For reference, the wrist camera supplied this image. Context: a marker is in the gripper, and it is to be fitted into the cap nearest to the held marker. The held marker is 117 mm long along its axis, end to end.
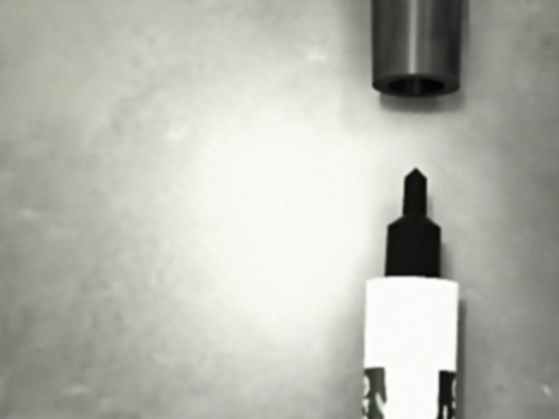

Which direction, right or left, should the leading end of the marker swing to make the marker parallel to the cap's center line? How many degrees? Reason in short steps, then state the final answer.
Leading end at [415, 167]
30 mm back along its center line: [410, 335]
If it were straight, that would be at [414, 336]
The difference has a component of 3.4 px left
At about 5.78 px/mm, that's 3.4 / 5.78 = 0.6 mm
Its back end leans asin(0.6 / 30) = 1° that way, so its leading end points right
Answer: Left, 1°
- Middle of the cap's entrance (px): [416, 86]
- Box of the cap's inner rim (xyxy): [387, 78, 444, 93]
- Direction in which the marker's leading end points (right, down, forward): [0.03, -0.97, 0.24]
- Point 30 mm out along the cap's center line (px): [414, 248]
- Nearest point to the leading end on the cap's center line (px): [415, 169]
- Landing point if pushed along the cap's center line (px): [416, 83]
